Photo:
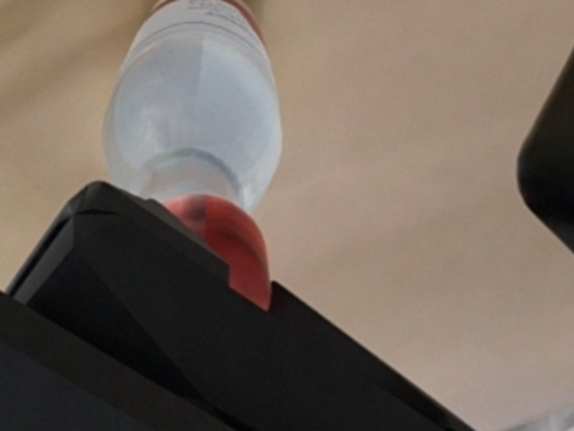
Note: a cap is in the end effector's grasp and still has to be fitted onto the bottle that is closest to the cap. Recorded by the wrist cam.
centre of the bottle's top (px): [183, 227]
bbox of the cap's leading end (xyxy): [127, 194, 267, 319]
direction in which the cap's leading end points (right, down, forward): [0.02, -0.54, 0.84]
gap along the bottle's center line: 22.8 mm
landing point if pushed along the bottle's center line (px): [199, 215]
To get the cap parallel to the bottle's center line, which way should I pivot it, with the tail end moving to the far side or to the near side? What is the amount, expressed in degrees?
0 degrees
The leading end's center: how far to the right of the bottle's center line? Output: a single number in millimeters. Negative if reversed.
3.8
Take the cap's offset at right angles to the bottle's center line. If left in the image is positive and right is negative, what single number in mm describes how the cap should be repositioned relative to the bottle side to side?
+3.8 mm
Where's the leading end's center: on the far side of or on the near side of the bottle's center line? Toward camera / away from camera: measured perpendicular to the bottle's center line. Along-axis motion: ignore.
near side
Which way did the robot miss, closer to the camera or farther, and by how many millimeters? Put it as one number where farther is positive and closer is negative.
-3.7 mm
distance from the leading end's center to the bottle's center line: 5.3 mm
